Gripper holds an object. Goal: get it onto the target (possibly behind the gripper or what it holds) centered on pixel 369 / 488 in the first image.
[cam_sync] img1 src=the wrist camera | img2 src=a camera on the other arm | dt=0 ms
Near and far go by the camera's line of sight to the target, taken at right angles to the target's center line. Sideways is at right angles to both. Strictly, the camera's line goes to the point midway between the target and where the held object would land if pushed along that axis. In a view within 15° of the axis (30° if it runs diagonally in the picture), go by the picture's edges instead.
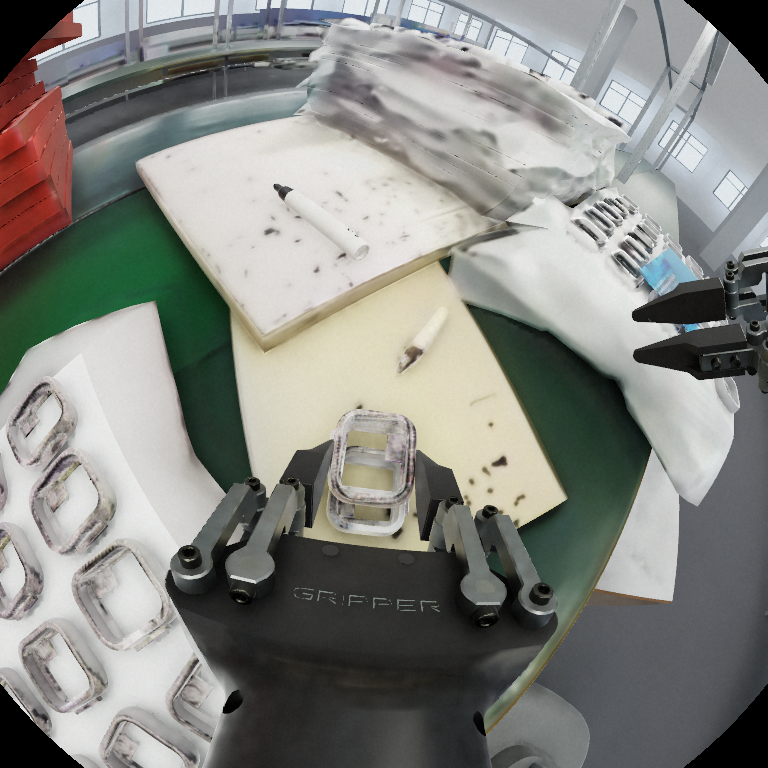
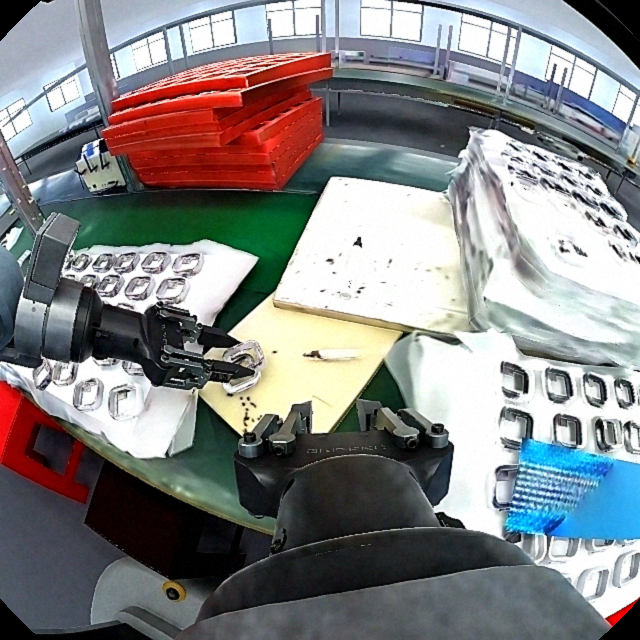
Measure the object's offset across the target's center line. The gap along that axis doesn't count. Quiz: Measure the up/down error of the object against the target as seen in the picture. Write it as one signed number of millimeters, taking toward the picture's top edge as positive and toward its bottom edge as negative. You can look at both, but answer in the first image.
+13.0 mm
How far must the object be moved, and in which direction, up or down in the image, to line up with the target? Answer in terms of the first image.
13.0 mm down
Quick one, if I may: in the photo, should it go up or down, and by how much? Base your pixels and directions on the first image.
Down, 13.0 mm
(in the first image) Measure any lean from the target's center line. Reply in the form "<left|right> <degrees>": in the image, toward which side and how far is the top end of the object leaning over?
left 7
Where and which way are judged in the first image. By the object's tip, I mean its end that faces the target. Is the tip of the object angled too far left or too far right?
Too far right
